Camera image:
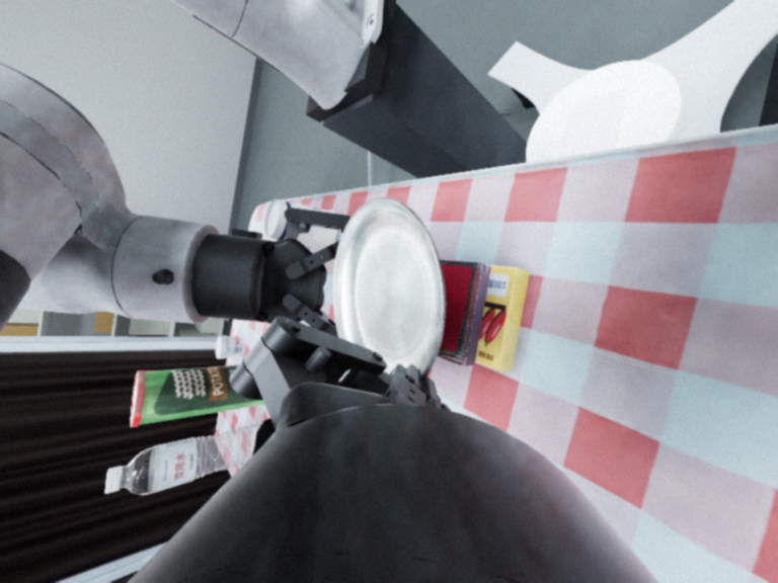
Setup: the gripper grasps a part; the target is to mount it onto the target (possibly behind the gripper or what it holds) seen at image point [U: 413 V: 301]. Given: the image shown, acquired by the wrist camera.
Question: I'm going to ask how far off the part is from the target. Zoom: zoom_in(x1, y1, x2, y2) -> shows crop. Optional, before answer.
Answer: zoom_in(270, 140, 610, 480)
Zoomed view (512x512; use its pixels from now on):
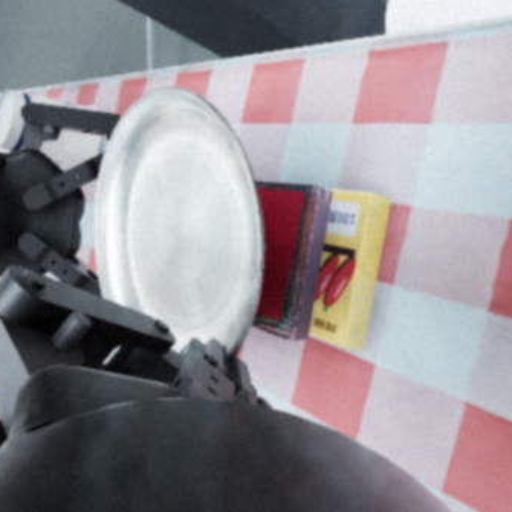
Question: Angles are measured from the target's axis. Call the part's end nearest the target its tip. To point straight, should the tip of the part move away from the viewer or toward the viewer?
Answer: away
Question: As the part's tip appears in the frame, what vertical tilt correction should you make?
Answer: Tip tilted down
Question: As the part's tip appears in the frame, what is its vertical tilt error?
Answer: Tip tilted up
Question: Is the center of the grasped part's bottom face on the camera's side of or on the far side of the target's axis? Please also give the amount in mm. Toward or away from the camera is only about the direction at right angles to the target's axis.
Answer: 19.3 mm to the camera's side
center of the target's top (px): [215, 243]
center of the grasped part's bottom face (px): [180, 237]
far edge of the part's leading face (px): [129, 229]
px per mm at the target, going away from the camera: 1.2
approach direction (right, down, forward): [0.73, 0.11, 0.67]
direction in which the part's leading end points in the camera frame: [0.82, -0.03, 0.57]
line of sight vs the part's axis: 55°
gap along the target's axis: 46.3 mm
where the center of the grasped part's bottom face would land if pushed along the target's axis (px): [240, 245]
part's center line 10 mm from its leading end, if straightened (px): [165, 235]
